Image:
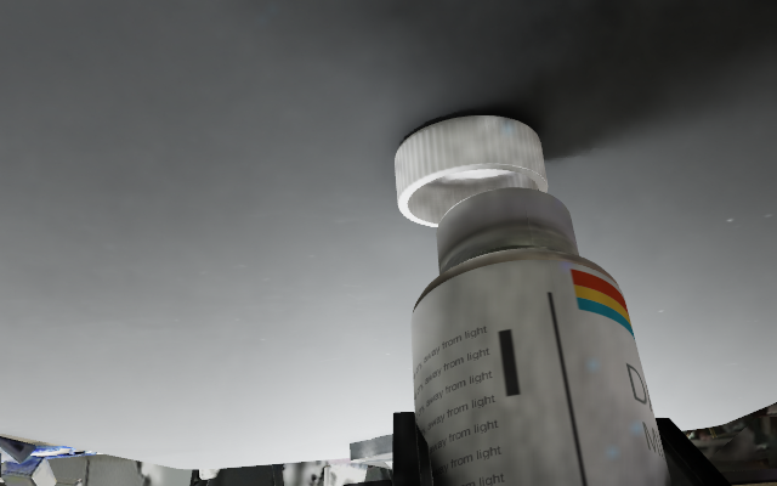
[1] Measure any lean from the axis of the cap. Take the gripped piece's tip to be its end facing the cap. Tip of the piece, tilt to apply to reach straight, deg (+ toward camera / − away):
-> 16°
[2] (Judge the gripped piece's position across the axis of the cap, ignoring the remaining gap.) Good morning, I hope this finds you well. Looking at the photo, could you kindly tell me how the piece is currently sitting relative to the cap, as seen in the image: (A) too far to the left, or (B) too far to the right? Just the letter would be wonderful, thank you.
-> B
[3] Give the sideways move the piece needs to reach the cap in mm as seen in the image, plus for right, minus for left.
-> -7.0 mm
